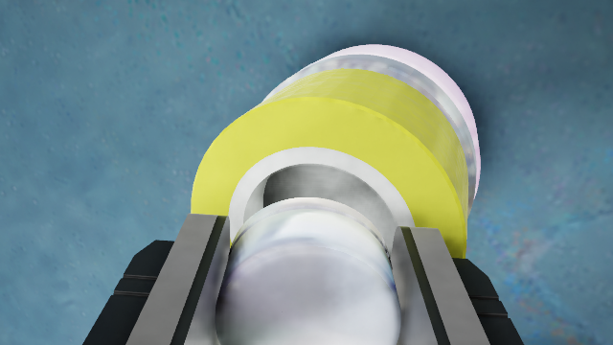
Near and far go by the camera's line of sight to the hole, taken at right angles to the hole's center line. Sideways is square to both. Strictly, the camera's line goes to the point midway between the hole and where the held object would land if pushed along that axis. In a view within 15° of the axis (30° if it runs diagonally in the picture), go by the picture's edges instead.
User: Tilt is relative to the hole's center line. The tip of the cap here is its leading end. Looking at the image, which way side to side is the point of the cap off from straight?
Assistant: Left
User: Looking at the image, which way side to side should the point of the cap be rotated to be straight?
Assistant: Right
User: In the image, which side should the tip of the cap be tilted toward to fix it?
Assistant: Right
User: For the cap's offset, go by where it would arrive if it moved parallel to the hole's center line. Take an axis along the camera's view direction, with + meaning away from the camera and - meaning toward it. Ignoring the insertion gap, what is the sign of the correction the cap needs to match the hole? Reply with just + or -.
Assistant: -
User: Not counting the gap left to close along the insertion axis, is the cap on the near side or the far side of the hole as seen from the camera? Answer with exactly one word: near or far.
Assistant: far
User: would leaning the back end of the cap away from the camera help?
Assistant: yes
